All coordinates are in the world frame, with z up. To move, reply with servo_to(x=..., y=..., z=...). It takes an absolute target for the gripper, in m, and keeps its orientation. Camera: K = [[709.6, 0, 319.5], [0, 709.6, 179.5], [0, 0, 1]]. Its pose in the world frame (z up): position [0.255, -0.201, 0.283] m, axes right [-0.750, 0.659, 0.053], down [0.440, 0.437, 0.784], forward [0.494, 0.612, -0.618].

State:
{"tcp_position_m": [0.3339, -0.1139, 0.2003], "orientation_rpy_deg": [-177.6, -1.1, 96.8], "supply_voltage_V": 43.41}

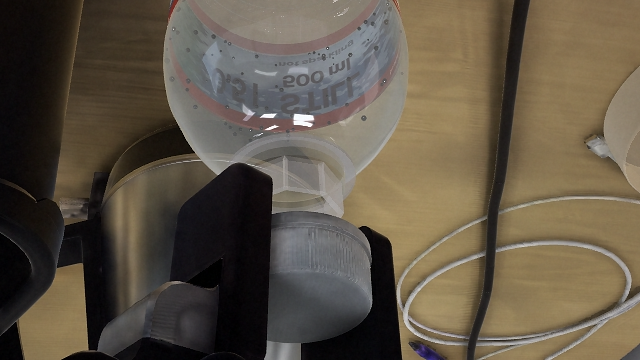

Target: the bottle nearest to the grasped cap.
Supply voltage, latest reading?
43.41 V

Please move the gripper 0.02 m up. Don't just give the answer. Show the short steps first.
Now at [0.3339, -0.1139, 0.2003]
Move by [0.0000, 0.0000, 0.0200]
x: 0.3339 + 0.0000 = 0.3339
y: -0.1139 + 0.0000 = -0.1139
z: 0.2003 + 0.0200 = 0.2203
Answer: servo_to(x=0.3339, y=-0.1139, z=0.2203)

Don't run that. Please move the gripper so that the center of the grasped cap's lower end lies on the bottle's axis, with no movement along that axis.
servo_to(x=0.3437, y=-0.1039, z=0.2003)
